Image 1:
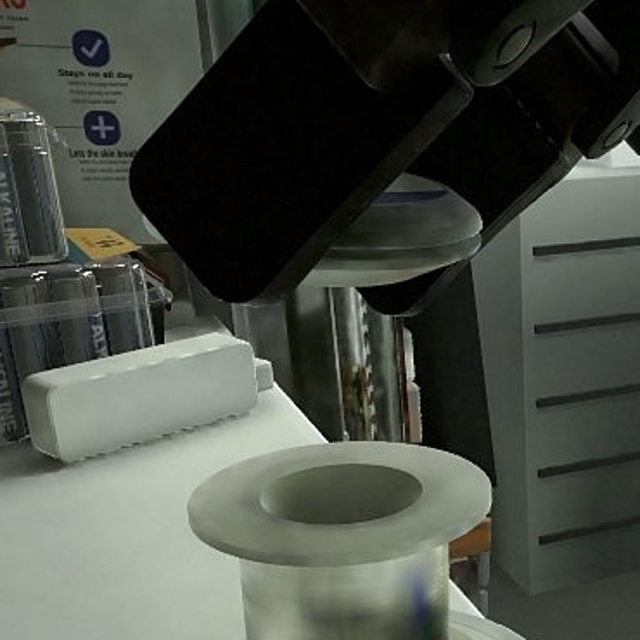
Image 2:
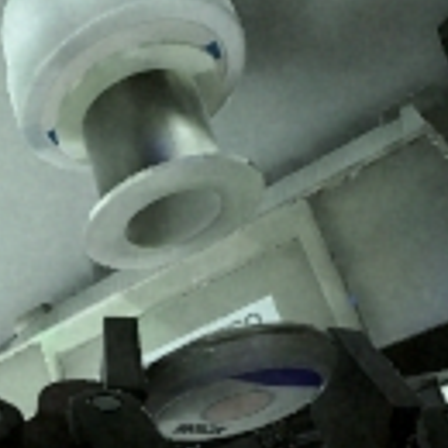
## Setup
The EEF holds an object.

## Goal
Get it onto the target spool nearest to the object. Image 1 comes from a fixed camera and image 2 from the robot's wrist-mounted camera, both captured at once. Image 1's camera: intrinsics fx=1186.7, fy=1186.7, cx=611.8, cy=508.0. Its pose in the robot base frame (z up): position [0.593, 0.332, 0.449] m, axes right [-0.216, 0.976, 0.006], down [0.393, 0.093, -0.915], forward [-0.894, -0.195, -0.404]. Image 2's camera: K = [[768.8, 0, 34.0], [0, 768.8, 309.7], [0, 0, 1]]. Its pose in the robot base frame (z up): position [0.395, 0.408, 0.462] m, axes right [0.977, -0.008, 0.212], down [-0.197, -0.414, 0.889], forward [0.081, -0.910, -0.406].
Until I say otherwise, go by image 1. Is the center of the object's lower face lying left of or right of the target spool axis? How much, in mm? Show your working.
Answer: Leading end at (318, 263), target spool at (341, 491)
Gap along the axis ≈ 33.8 mm
Pushed straight on, it lands at (340, 491)
Its miss has a component of 1.5 px left
Scale that way ≈ 6.92 px/mm
Offset = 1.5 / 6.92 = 0.2 mm
Answer: Left, 0.2 mm
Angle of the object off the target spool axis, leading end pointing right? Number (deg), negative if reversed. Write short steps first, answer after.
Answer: Leading end at (318, 263)
10 mm back along its center line: (318, 189)
If it were straight, that would be at (311, 188)
The difference has a component of 7.4 px right
At about 7.71 px/mm, that's 7.4 / 7.71 = 1.0 mm
Its tail end leans asin(1.0 / 10) = 6° that way, so its leading end points left
Answer: -6
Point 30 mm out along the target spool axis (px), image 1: (322, 291)
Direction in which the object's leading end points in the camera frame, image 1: [-0.10, 0.92, 0.39]
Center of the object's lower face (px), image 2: (221, 357)
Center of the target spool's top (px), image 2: (173, 220)
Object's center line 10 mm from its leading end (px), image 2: (235, 400)
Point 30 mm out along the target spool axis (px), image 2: (214, 340)
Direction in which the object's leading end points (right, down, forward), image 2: [-0.18, -0.85, 0.49]
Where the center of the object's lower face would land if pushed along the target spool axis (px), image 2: (174, 220)
